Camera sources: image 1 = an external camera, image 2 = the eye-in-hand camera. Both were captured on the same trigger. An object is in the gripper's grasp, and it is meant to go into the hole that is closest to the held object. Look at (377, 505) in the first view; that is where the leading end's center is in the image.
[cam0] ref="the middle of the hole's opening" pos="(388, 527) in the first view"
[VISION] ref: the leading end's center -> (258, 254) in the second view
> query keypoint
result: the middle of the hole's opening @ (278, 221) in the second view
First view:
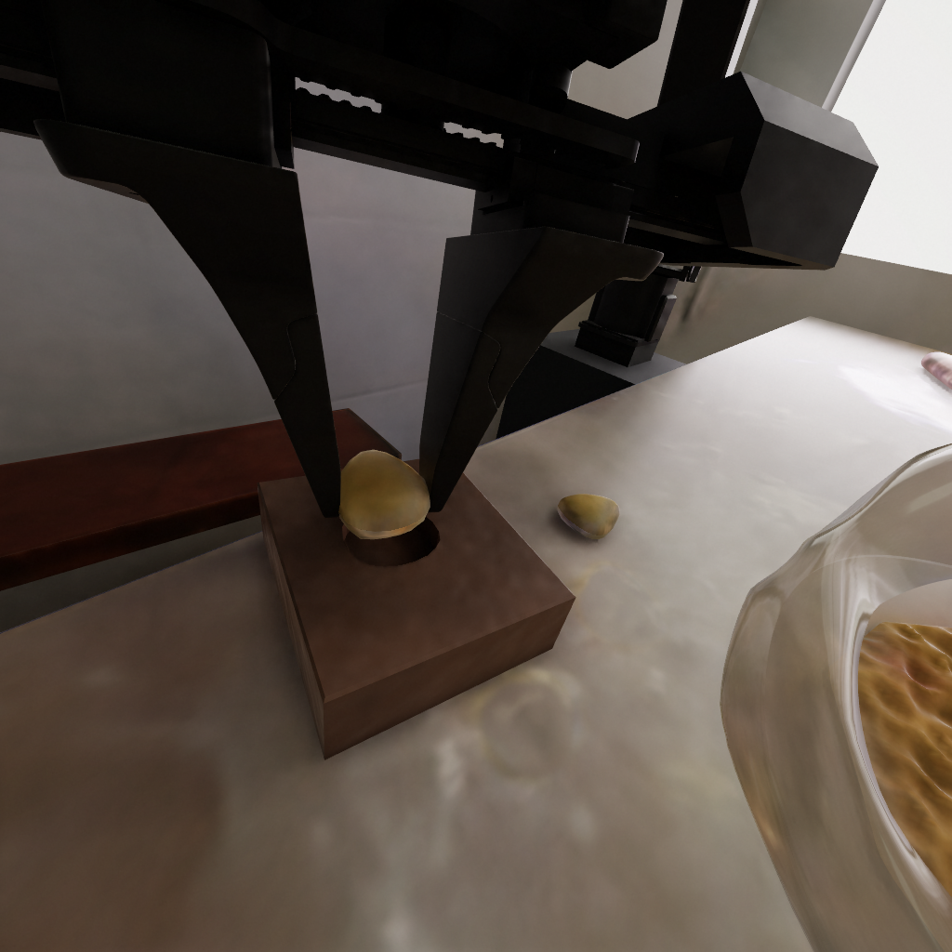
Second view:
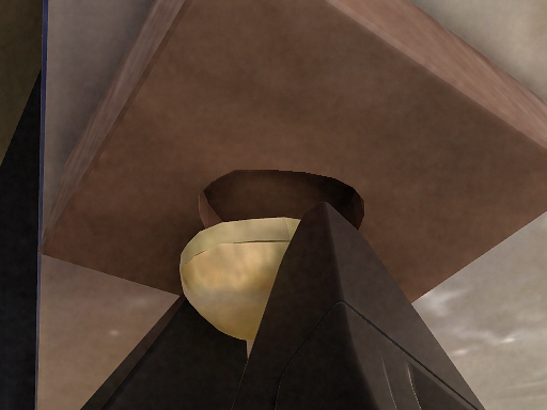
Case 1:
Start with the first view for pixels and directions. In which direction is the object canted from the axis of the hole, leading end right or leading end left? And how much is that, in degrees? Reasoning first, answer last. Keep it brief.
Leading end at (377, 505)
10 mm back along its center line: (380, 479)
If it were straight, that would be at (379, 476)
The difference has a component of 0.8 px right
At about 3.86 px/mm, that's 0.8 / 3.86 = 0.2 mm
Its tail end leans asin(0.2 / 10) = 1° that way, so its leading end points left
=> left, 1°

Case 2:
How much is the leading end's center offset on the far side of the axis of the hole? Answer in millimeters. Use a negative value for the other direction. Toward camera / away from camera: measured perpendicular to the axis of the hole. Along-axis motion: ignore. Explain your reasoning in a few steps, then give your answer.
The first view: leading end at (377, 505), hole at (388, 527)
The second view: leading end at (258, 254), hole at (278, 221)
Let g be the gap along the axis, d the offset away from the first view's camera, and s the offset to the right in the first view
s ≈ -3.5 mm
In the first view it looks 5.9 mm out along the axis: 0.75 g + 0.66 d + 0.01 s = 5.9
In the second view it looks 5.1 mm out along the axis: 0.75 g - 0.59 d - 0.3 s = 5.1
Solving: g = 6.6 mm, d = 1.5 mm
=> +1.5

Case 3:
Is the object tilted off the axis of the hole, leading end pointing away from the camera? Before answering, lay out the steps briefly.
Leading end at (377, 505)
10 mm back along its center line: (380, 479)
If it were straight, that would be at (379, 476)
The difference has a component of 2.7 px toward the camera
At about 2.15 px/mm, that's 2.7 / 2.15 = 1.3 mm
Its tail end leans asin(1.3 / 10) = 7° that way, so its leading end points away from the camera
=> yes
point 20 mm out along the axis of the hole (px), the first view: (393, 470)
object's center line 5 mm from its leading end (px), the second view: (263, 280)
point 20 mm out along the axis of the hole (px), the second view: (288, 321)
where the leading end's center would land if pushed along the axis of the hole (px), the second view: (256, 225)
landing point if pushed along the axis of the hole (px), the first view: (376, 523)

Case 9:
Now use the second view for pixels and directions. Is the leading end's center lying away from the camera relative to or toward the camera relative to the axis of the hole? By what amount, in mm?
away, 0.4 mm
